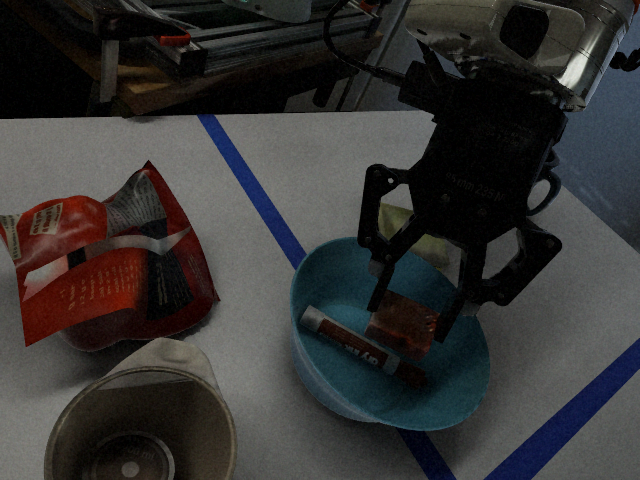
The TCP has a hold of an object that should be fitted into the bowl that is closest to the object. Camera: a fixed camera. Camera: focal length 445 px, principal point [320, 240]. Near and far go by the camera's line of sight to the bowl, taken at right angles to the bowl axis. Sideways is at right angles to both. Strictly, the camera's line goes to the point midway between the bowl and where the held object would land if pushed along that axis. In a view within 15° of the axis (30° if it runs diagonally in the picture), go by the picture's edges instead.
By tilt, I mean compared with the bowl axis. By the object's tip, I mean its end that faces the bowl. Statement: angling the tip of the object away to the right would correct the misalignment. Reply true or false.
false
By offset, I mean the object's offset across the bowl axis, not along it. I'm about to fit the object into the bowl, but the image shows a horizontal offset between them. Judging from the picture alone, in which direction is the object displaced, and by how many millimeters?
Right, 9.2 mm.
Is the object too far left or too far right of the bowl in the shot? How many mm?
Right, 9.2 mm
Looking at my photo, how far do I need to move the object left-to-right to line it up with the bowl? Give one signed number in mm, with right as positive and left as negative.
-9.2 mm
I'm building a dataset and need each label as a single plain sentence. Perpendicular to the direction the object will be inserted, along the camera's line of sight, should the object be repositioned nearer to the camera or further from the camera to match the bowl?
It should be repositioned further from the camera.
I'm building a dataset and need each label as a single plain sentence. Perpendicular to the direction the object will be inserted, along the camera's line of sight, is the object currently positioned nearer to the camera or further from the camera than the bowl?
It is positioned nearer to the camera.
